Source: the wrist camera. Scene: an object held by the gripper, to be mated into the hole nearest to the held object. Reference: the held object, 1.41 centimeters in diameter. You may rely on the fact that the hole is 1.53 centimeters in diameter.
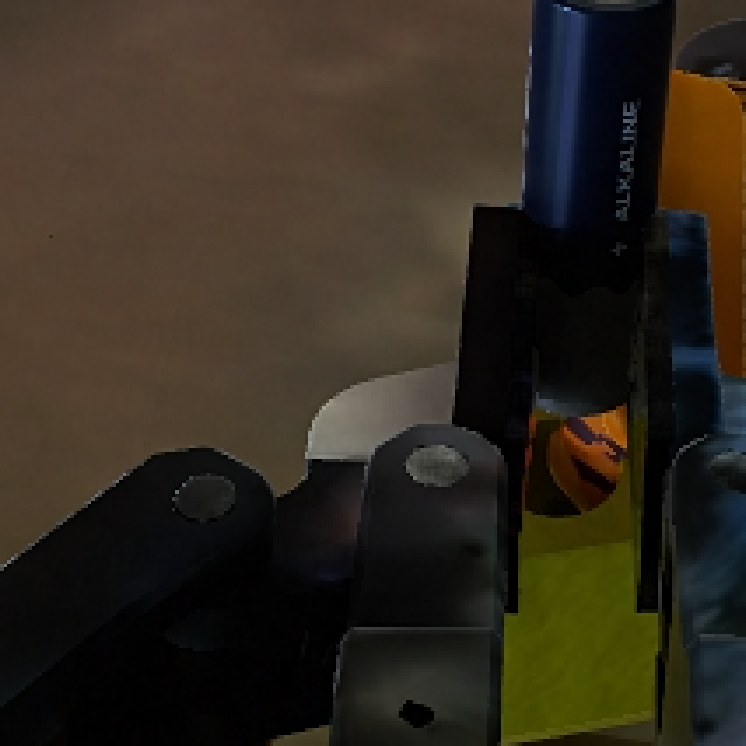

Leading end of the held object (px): x=575, y=385
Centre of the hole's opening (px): x=558, y=466
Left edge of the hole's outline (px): x=494, y=464
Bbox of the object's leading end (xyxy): [511, 345, 638, 427]
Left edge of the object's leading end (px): x=511, y=381
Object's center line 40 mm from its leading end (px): x=599, y=69
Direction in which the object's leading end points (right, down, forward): [-0.09, 0.86, 0.50]
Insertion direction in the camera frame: [-0.07, 0.79, 0.61]
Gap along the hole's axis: 25.8 mm
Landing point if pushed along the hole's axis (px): x=567, y=536

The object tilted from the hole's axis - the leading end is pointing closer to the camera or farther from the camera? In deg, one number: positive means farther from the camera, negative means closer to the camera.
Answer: -8

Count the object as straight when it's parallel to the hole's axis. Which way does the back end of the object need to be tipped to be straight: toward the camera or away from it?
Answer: The back end needs to be tipped toward the camera.

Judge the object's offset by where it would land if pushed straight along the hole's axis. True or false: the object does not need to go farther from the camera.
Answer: False

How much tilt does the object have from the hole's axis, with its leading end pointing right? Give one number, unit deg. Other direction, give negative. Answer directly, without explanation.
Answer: -1
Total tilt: 8 degrees
